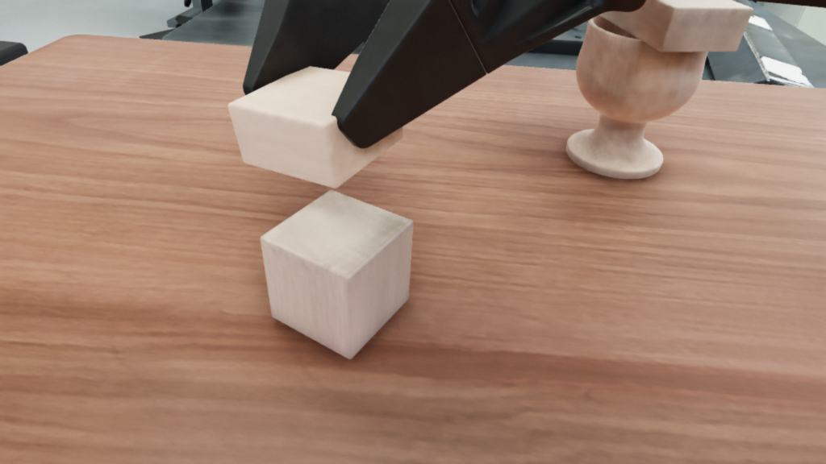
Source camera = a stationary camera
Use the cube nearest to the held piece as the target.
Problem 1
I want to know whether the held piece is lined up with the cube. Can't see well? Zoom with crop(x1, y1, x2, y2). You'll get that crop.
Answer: crop(200, 40, 480, 320)
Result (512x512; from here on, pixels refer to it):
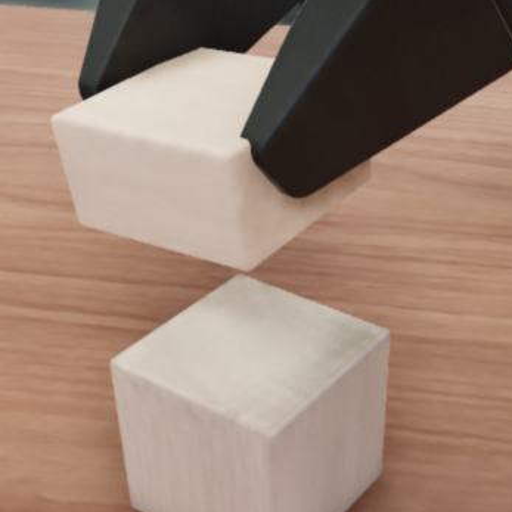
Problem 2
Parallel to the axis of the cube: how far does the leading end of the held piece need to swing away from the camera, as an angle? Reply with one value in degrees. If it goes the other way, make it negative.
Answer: 1
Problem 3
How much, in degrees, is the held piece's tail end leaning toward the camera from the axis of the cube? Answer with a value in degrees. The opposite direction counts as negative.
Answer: -1
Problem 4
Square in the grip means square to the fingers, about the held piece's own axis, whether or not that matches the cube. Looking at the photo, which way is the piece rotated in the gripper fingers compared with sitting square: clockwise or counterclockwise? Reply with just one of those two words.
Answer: counterclockwise
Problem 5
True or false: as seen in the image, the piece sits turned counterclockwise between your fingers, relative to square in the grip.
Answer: True
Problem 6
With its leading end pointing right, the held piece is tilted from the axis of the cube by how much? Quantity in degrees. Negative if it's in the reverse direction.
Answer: 6
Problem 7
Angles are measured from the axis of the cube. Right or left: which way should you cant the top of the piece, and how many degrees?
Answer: Right, 6 degrees
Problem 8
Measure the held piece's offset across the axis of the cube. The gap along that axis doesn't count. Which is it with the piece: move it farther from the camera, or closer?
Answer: Move it closer to the camera, 6 mm.
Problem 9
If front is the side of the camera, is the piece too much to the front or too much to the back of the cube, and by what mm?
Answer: Too much to the back, 6 mm.
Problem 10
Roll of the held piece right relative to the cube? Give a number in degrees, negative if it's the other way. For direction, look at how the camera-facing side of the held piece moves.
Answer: 1
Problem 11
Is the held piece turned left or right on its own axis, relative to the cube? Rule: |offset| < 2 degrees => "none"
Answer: none
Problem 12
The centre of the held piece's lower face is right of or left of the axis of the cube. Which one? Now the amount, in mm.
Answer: Left, 2 mm
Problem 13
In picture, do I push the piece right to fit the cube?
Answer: Yes
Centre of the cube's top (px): (254, 343)
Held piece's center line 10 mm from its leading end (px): (217, 133)
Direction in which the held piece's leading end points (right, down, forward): [0.06, 0.81, 0.58]
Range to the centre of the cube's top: 14.3 cm
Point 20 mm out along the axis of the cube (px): (247, 218)
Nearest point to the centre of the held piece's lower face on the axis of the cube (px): (248, 223)
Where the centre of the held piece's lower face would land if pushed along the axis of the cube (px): (236, 319)
